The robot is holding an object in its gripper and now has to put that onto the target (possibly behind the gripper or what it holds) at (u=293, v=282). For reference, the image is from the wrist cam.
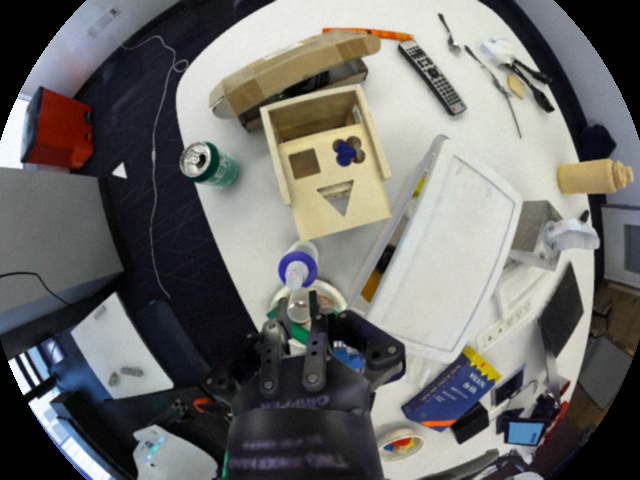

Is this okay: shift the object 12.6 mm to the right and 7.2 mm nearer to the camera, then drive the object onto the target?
Not yet. That move goes the wrong way. Shift the object 12.6 mm to the left and 7.2 mm nearer to the camera. Then slide it straight on.
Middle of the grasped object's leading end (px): (302,298)
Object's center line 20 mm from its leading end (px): (300,306)
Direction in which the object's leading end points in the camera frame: [0.00, -0.14, 0.99]
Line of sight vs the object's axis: 22.8°
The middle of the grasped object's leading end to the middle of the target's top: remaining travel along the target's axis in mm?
Hard to tell at this size: roughly 5 to 30 mm. A closer look would help.
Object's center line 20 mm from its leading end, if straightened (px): (300,305)
